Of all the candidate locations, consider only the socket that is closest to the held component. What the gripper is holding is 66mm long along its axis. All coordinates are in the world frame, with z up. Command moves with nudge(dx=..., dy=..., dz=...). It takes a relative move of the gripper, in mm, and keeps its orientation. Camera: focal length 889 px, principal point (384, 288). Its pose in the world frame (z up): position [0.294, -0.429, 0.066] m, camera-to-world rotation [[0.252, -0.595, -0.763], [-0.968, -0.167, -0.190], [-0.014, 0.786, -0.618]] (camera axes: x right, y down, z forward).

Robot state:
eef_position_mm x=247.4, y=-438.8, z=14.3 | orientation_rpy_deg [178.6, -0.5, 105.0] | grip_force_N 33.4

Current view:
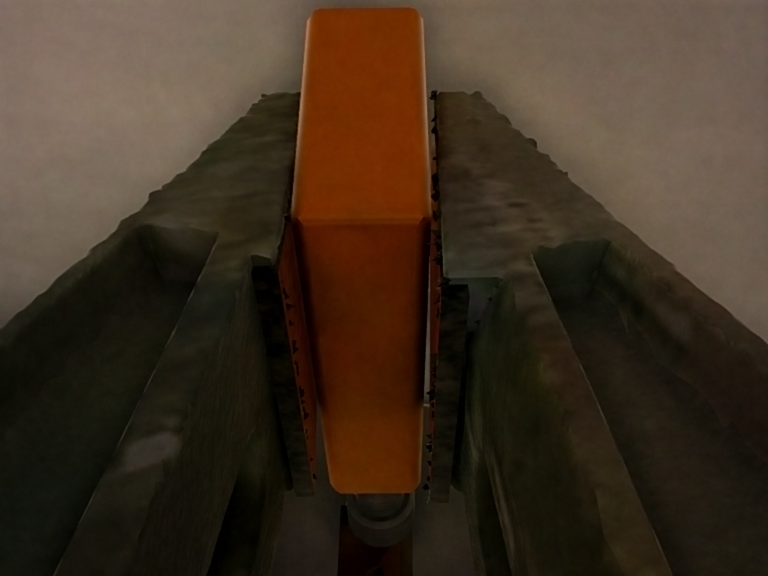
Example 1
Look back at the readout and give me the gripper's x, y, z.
x=247.4, y=-438.8, z=14.3
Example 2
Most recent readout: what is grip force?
33.4 N
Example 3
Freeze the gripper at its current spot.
nudge(dx=0.0, dy=0.0, dz=0.0)
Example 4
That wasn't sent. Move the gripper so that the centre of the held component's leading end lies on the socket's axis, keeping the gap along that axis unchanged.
nudge(dx=0.0, dy=-0.5, dz=1.7)
